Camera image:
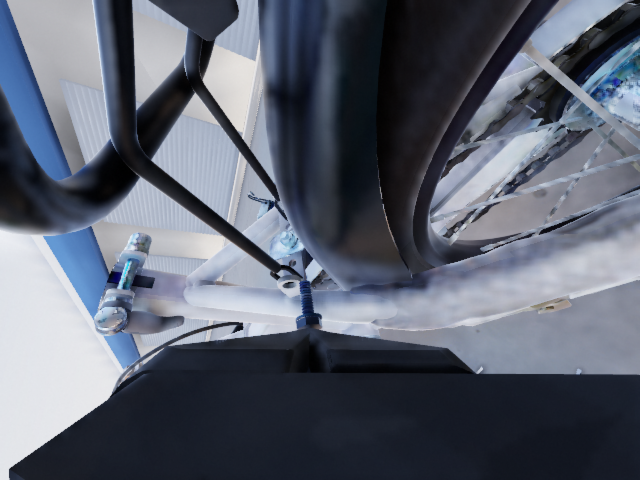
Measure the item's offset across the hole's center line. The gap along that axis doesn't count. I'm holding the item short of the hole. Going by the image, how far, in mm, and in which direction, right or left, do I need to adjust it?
7.4 mm, left
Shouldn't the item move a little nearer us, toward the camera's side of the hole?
No
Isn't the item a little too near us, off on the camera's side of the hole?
Yes
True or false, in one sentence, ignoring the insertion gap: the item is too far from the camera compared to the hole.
False, it is not too far from the camera.
